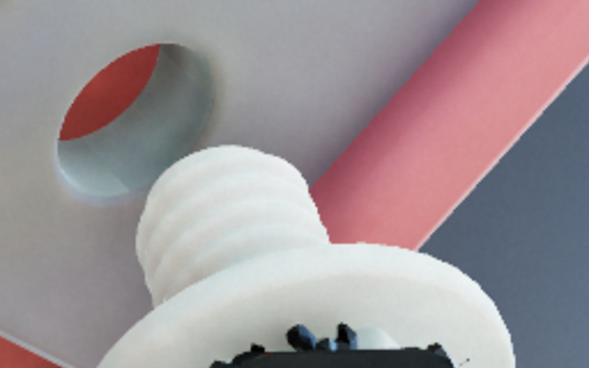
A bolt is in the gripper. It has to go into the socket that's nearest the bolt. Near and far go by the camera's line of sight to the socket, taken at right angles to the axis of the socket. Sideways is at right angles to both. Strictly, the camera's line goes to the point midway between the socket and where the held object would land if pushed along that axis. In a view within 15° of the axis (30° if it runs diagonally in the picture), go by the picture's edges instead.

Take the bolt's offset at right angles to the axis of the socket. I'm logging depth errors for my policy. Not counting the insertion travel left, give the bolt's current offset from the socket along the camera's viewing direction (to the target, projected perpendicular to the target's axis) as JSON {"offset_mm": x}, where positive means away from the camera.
{"offset_mm": 3.5}
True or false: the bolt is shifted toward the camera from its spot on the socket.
False
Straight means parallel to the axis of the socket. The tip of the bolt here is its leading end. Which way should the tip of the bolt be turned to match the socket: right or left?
Left
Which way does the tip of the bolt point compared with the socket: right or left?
Right
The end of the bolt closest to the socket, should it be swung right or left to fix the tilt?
It should be swung left.
